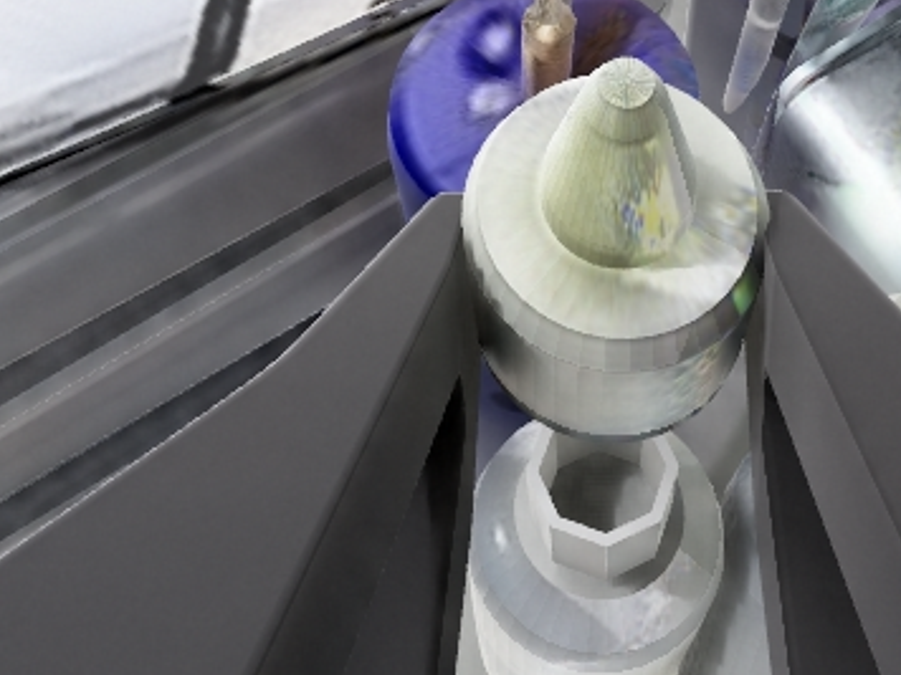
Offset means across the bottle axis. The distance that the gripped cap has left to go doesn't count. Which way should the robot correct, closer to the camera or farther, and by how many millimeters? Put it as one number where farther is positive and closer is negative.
+3.7 mm
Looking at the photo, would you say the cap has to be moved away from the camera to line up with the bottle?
Yes
